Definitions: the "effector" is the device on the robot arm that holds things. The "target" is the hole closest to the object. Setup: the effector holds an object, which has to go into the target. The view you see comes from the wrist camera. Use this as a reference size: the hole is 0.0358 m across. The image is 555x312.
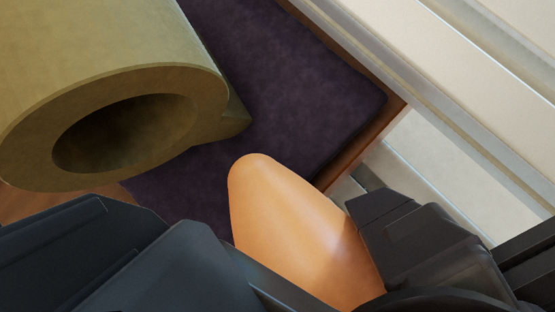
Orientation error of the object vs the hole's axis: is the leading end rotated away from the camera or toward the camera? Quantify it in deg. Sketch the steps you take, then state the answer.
If it were straight, the object would be seen about 74° from end-on
It's seen about 75° from end-on
Its tail end leans 75 - 74 = 1° away from the camera, so its leading end points toward the camera
=> Toward, 1 degree

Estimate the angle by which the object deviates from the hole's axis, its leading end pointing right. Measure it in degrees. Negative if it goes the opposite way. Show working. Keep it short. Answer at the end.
Leading end at (241, 157)
30 mm back along its center line: (302, 256)
If it were straight, that would be at (301, 257)
The difference has a component of 2.1 px right
At about 4.04 px/mm, that's 2.1 / 4.04 = 0.5 mm
Its tail end leans asin(0.5 / 30) = 1° that way, so its leading end points left
=> -1

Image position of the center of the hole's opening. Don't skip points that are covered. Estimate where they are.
(133, 135)

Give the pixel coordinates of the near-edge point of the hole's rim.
(105, 106)

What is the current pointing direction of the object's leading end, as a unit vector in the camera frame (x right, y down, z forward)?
[-0.55, -0.82, 0.17]

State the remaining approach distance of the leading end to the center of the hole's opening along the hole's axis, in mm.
19.7 mm

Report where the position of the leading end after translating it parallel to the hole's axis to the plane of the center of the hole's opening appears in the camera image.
(206, 99)
